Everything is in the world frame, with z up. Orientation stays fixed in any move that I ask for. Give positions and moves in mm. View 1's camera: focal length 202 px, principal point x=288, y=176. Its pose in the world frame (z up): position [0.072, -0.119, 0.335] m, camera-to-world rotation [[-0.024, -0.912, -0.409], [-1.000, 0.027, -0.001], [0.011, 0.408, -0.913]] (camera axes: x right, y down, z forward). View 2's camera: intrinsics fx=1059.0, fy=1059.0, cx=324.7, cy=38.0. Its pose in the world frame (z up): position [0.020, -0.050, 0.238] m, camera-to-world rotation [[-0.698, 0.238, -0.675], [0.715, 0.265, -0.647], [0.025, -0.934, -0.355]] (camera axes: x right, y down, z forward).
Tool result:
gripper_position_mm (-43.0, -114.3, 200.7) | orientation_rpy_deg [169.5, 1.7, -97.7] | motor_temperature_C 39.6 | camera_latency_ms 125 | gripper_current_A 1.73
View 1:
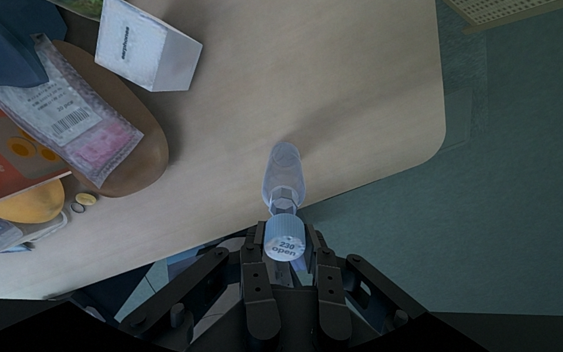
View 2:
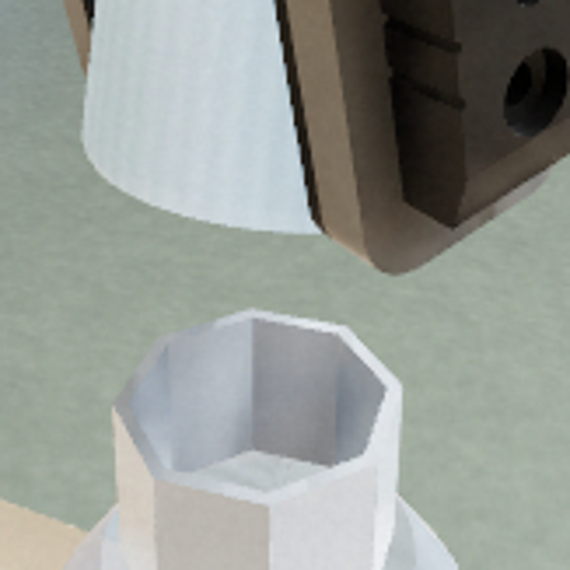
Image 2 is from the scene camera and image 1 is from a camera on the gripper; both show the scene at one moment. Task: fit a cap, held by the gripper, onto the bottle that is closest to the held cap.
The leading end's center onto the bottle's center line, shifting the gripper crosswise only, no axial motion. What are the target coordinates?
(-40.7, -112.8, 200.7)
